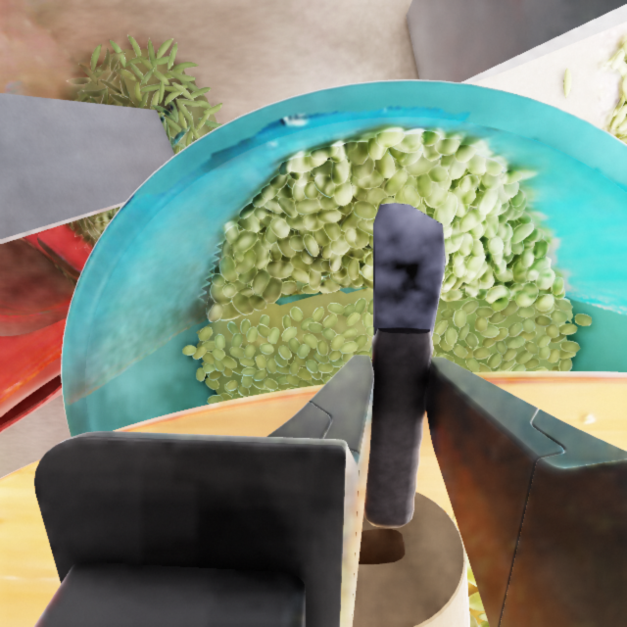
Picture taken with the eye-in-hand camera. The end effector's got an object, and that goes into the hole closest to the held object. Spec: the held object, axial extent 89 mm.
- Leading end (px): [386, 521]
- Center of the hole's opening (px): [375, 546]
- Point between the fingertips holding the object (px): [393, 376]
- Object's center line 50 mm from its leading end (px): [400, 369]
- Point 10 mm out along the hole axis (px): [371, 520]
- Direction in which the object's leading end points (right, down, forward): [-0.01, 0.92, 0.39]
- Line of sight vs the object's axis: 42°
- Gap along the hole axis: 7 mm
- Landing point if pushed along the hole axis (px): [389, 540]
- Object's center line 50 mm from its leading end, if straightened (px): [363, 368]
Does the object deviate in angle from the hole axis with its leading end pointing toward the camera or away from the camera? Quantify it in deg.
Away, 2°
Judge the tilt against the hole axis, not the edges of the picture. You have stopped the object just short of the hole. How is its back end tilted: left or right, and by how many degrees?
Right, 10°
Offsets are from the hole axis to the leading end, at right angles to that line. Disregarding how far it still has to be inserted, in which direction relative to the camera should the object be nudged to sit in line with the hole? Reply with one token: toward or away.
toward
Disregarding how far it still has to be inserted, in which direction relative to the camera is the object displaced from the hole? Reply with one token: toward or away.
away
